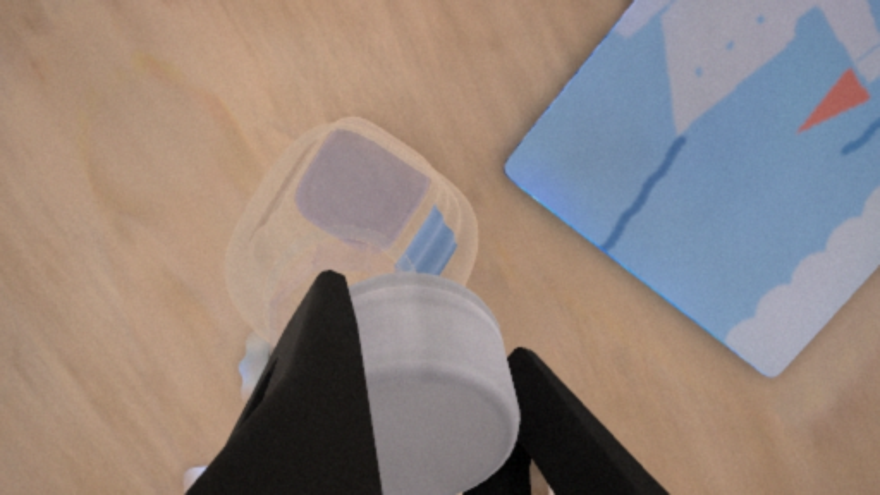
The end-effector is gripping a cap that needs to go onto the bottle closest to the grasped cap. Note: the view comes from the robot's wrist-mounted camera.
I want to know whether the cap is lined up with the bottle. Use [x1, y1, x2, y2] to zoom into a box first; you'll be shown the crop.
[170, 65, 600, 495]
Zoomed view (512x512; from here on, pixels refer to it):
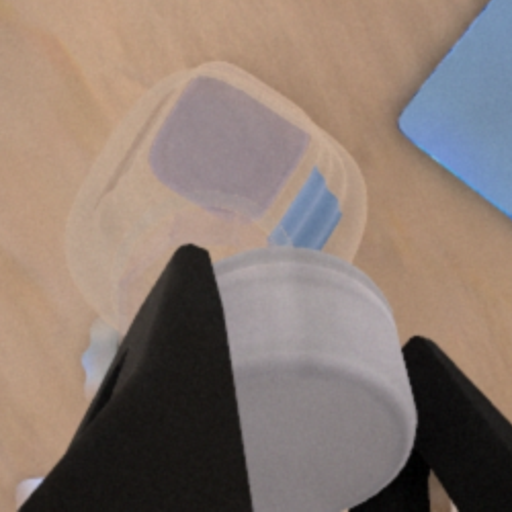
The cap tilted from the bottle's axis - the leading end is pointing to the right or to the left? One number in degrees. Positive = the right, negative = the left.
-1
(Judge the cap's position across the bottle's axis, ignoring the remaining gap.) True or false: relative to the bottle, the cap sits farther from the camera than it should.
False
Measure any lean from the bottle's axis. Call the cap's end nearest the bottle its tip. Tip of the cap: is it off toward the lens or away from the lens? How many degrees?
Toward the lens, 22°
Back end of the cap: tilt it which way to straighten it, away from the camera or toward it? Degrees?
Toward the camera, 22°
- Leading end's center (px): (278, 327)
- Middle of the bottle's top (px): (203, 317)
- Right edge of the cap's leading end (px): (386, 328)
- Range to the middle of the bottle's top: 11.8 cm
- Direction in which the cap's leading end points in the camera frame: [-0.08, -0.58, 0.81]
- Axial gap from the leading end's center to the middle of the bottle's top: 8 mm
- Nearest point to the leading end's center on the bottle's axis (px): (199, 337)
